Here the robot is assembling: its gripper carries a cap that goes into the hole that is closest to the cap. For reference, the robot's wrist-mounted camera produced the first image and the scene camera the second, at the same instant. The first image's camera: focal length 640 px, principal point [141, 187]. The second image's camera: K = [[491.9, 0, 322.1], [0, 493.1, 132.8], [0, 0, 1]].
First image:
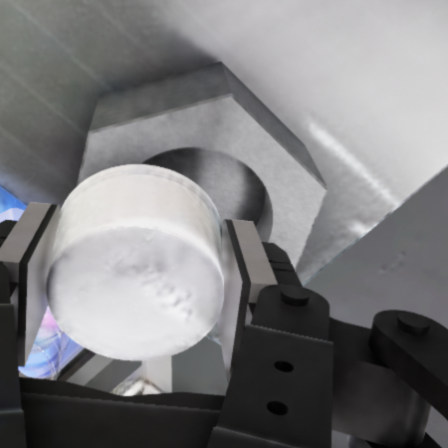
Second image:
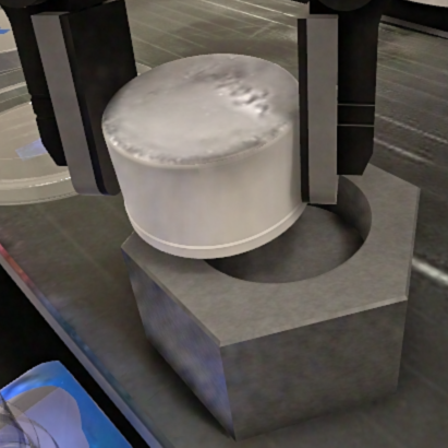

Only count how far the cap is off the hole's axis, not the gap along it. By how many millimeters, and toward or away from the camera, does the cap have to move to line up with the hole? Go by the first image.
0.8 mm away from the camera.
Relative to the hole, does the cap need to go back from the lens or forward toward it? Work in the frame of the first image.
Back from the lens, 0.8 mm.
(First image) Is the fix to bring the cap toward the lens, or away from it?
Away from the lens, 0.8 mm.
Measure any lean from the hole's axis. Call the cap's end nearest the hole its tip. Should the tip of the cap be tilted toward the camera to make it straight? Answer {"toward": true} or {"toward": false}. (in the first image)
{"toward": false}
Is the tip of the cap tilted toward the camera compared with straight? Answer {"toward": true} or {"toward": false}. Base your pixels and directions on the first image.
{"toward": true}
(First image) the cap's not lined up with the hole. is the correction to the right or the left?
to the right
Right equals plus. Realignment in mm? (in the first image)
13.1 mm
